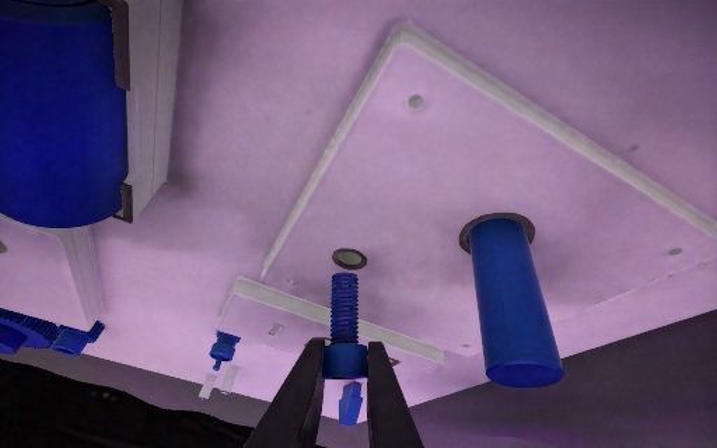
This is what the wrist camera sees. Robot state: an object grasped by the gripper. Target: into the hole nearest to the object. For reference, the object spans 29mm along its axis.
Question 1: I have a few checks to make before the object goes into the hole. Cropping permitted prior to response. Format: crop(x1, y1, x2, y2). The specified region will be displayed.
crop(270, 150, 500, 380)
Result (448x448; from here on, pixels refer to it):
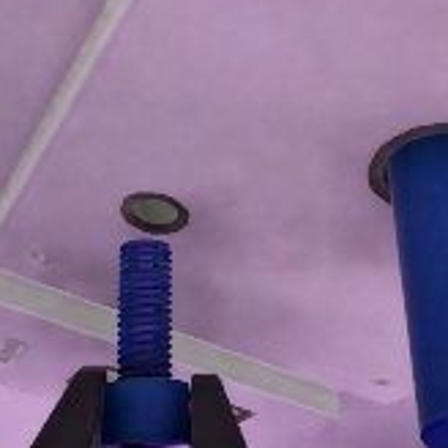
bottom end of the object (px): [145, 247]
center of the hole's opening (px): [154, 214]
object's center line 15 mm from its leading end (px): [146, 345]
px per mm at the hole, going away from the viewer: 3.2
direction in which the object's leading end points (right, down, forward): [-0.03, -0.89, 0.46]
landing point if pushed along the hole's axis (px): [157, 179]
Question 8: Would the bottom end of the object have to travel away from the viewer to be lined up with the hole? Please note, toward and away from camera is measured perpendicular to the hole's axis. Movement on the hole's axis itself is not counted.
yes
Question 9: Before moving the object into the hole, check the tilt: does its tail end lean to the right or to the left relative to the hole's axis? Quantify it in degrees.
10° right
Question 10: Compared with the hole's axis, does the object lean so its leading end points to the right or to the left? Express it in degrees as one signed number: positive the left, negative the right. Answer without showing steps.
10
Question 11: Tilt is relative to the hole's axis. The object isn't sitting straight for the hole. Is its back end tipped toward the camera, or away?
Away
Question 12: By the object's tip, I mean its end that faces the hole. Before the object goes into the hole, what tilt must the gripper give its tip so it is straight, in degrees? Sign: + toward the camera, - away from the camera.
-14°
